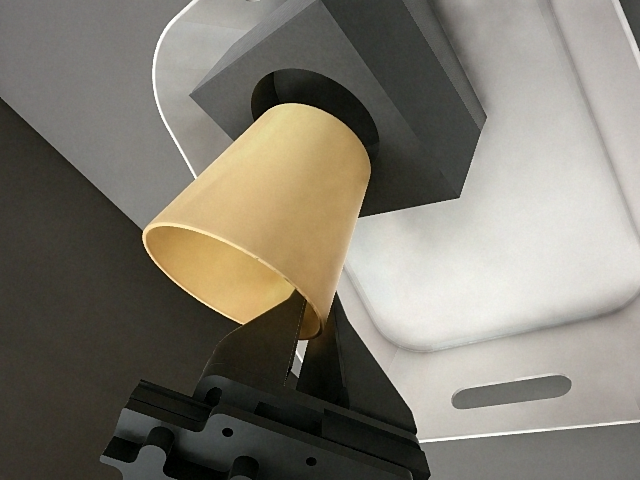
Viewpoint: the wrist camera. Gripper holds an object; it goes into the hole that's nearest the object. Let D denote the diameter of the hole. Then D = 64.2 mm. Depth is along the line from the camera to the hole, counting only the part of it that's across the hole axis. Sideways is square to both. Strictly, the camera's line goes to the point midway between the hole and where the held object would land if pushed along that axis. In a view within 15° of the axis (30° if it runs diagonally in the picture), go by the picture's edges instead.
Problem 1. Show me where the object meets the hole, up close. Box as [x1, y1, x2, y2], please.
[150, 0, 520, 370]
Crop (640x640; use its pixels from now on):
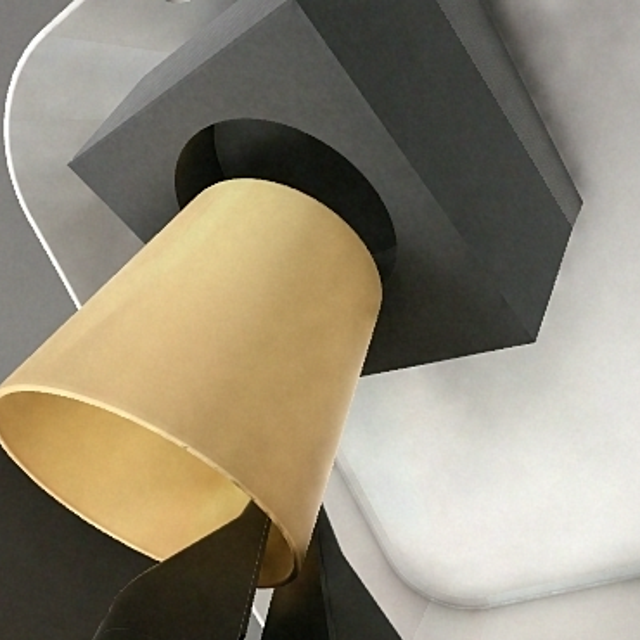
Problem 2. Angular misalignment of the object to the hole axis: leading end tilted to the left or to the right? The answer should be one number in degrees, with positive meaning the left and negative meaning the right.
-1
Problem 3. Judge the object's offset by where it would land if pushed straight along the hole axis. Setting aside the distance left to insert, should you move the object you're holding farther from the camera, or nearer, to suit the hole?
Nearer
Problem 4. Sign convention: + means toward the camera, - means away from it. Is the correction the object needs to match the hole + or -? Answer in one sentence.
The correction is +.
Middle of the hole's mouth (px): (282, 226)
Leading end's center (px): (283, 264)
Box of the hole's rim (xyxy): [175, 118, 396, 311]
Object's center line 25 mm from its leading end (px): (242, 331)
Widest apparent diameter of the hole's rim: 245 px
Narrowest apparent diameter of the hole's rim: 163 px
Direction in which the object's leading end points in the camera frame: [0.40, -0.77, 0.49]
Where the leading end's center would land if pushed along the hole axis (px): (293, 247)
